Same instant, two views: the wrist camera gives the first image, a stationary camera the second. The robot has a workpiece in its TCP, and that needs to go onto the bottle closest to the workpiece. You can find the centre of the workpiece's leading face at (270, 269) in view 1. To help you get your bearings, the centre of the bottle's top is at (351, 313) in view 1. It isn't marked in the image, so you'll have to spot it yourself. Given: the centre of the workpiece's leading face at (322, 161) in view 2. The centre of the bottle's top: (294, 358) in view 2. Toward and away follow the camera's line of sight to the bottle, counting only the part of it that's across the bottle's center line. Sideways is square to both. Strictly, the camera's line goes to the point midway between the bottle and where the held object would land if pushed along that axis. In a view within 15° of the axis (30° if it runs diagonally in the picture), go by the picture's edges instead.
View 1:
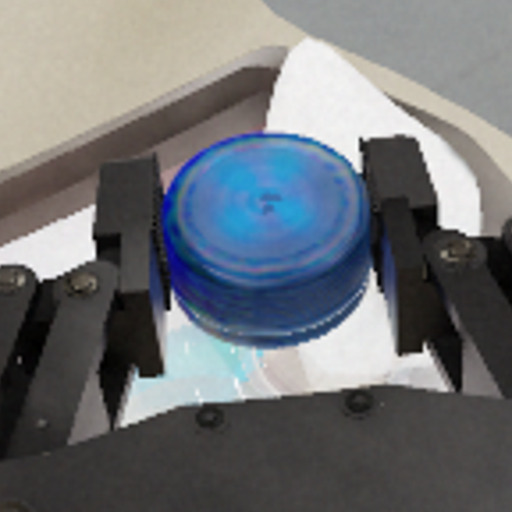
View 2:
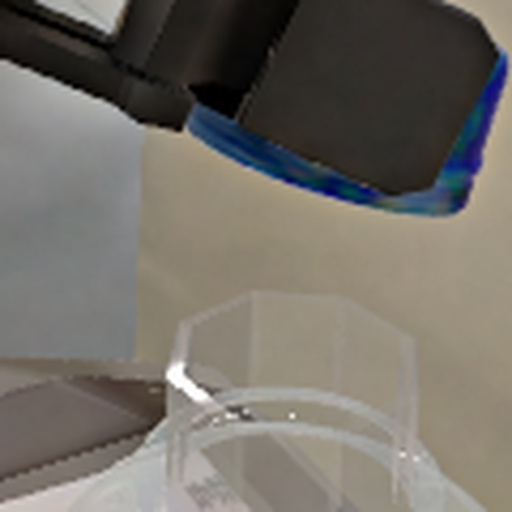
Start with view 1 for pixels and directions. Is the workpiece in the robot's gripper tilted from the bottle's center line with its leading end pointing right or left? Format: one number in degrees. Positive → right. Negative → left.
20
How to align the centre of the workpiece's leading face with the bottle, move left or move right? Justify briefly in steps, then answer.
Leading end at (270, 269), bottle at (351, 313)
Gap along the axis ≈ 13.8 mm
Pushed straight on, it lands at (252, 299)
Its miss has a component of 89.2 px left
Scale that way ≈ 5.92 px/mm
Offset = 89.2 / 5.92 = 15.1 mm
Answer: Right
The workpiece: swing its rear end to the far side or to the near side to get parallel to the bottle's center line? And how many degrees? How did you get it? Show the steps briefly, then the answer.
Leading end at (270, 269)
10 mm back along its center line: (267, 230)
If it were straight, that would be at (284, 244)
The difference has a component of 4.4 px to the far side
At about 5.91 px/mm, that's 4.4 / 5.91 = 0.7 mm
Its rear end leans asin(0.7 / 10) = 4° that way, so its leading end points to the near side
Answer: Near side, 4°
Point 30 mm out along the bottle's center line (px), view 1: (406, 244)
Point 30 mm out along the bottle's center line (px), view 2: (307, 84)
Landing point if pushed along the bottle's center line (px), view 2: (316, 272)
